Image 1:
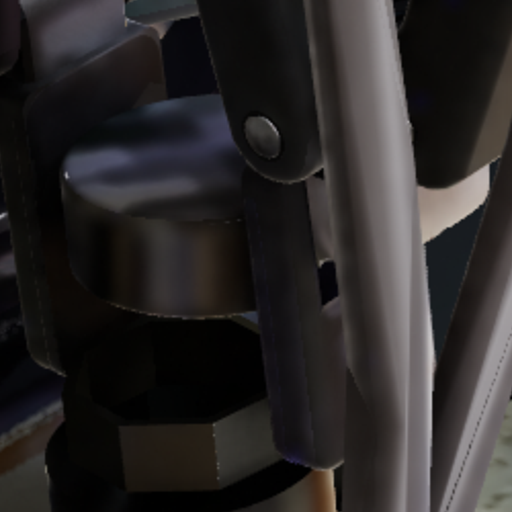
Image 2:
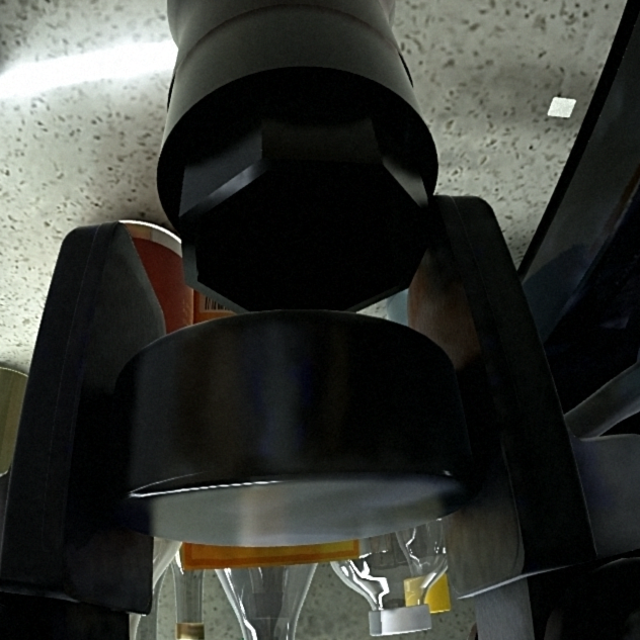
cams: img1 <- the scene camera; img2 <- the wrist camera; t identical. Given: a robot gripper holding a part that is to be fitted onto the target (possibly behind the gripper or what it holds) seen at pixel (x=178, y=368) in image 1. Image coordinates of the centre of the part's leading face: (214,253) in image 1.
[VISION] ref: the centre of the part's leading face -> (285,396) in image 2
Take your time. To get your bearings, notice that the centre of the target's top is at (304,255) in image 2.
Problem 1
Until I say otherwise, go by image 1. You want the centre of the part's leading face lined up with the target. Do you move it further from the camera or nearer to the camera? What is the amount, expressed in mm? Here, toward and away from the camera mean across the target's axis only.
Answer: nearer, 1.2 mm
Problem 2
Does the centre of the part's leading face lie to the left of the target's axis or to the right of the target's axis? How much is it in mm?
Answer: right, 5.4 mm
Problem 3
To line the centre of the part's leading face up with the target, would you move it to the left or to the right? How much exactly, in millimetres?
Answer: left, 5.4 mm
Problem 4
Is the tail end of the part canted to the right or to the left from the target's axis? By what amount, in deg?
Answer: right, 1°
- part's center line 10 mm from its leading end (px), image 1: (207,172)
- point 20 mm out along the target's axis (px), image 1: (161,211)
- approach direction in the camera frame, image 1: [0.06, 0.88, 0.48]
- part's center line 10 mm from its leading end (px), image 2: (291,497)
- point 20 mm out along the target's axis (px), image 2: (321,441)
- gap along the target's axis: 13.5 mm
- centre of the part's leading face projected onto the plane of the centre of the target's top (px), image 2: (279,284)
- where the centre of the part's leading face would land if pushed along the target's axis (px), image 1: (225,358)
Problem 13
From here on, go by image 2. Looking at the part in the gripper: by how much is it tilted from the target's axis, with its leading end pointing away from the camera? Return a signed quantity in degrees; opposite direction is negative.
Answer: -1
